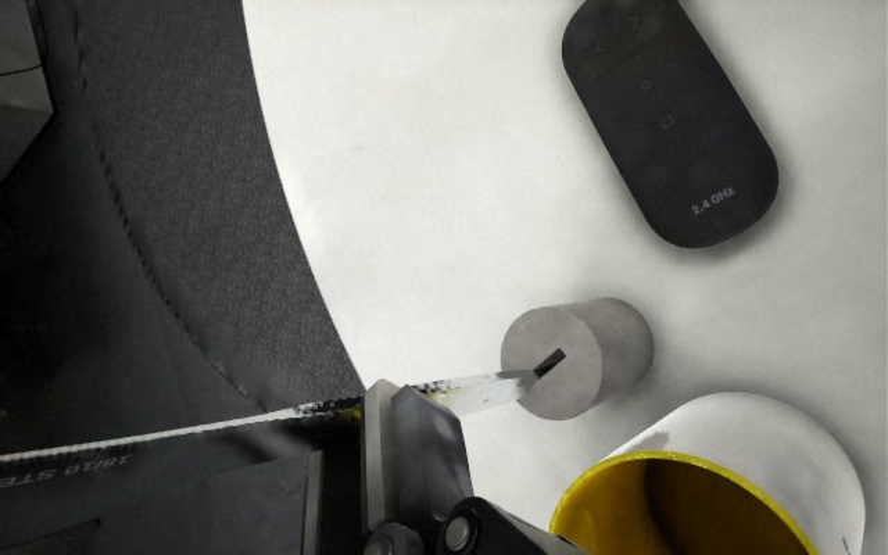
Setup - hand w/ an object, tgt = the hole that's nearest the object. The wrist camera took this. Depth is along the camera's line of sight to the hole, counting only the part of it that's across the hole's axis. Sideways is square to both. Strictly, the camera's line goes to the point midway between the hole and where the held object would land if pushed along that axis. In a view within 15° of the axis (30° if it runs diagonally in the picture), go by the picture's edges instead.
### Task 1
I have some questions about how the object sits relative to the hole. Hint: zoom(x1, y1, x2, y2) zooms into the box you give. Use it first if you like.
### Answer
zoom(400, 270, 580, 450)
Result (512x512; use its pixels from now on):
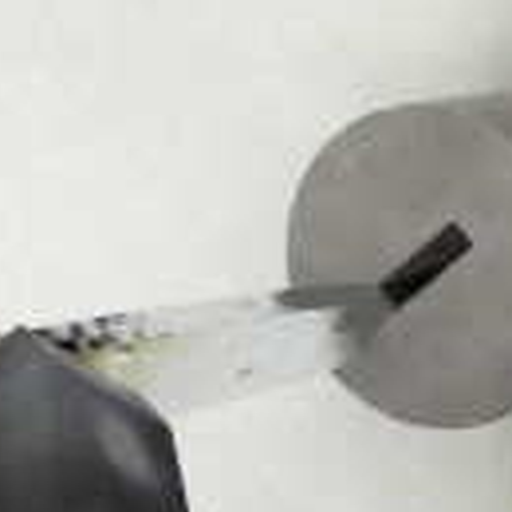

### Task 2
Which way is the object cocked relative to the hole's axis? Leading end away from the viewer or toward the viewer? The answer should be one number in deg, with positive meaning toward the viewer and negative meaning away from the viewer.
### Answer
-6.5

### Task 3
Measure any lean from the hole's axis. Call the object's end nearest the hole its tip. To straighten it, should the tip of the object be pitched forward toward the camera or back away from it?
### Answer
The tip should be pitched forward toward the camera.

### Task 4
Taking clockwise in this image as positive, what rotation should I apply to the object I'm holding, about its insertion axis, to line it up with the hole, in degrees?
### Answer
+10.6°

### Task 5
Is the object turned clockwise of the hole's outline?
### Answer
No.

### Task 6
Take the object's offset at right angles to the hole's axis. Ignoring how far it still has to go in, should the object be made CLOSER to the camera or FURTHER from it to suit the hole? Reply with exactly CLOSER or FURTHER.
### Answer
CLOSER

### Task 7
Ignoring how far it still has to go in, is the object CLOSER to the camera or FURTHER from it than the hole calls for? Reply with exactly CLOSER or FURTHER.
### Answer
FURTHER

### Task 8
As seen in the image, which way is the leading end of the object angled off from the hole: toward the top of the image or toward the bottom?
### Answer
bottom

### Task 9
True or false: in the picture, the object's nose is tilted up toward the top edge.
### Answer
False
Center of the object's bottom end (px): [367, 323]
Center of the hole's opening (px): [423, 267]
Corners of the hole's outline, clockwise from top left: [374, 287], [453, 219], [473, 246], [393, 313]
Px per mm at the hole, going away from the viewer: 6.6
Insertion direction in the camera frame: [0.58, -0.04, 0.81]
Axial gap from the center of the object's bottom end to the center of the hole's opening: 14.2 mm
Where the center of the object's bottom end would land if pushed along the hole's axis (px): [417, 304]
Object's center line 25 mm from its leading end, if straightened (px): [265, 361]
